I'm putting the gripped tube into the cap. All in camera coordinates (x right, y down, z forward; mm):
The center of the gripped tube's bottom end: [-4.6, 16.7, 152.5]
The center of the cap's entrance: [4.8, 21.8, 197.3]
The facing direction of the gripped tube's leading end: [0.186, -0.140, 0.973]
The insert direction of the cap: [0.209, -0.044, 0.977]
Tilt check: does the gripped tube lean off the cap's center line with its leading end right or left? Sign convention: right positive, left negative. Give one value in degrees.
-1
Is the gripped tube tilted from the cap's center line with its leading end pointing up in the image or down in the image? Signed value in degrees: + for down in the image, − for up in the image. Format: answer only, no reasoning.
-6
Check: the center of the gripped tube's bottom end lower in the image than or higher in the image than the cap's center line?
Higher
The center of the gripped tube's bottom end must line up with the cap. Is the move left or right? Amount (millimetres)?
0.0 mm
